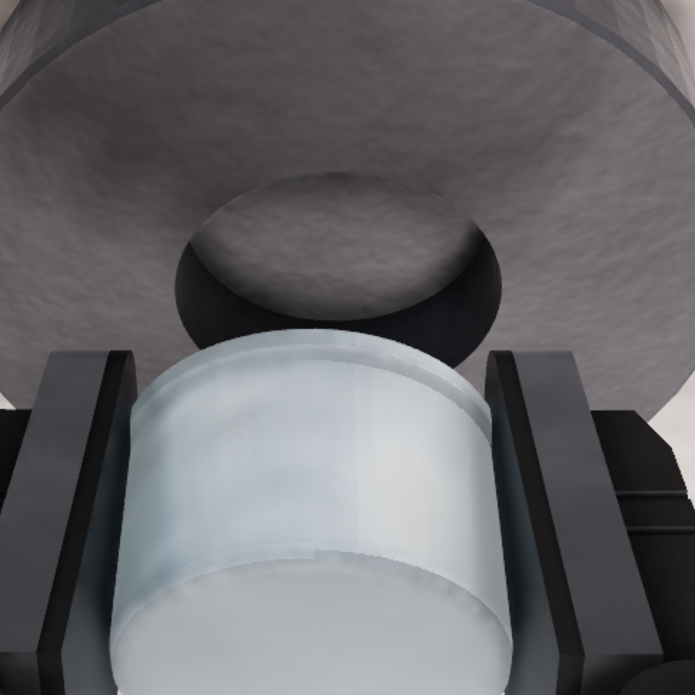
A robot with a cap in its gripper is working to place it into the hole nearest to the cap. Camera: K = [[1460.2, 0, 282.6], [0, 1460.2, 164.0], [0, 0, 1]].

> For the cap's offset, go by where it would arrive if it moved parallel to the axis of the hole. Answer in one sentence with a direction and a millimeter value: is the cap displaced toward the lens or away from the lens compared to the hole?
It is displaced 7.5 mm toward the lens.
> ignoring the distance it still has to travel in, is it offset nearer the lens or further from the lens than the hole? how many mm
nearer the lens, 7.5 mm
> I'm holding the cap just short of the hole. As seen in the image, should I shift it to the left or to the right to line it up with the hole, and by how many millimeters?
To the right, 2.8 mm
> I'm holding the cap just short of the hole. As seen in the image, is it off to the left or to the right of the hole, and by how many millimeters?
To the left, 2.8 mm
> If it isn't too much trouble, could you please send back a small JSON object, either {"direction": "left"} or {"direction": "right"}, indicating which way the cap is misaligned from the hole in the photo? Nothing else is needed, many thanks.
{"direction": "left"}
